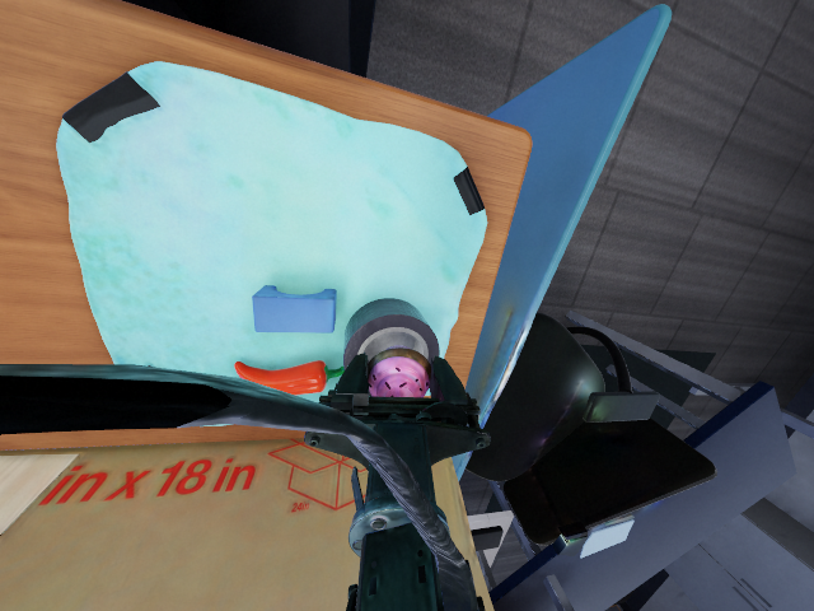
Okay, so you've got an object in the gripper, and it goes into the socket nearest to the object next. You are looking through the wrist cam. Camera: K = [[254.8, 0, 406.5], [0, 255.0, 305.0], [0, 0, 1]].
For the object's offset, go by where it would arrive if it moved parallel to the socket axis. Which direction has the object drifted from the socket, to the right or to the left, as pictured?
It has drifted to the right.
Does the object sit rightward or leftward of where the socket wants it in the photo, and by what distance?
Rightward, 3.8 mm
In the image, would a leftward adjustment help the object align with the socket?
Yes
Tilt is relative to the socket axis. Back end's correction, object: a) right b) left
a
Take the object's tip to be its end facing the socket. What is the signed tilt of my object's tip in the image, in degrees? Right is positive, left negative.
9.1°
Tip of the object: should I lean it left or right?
Left.
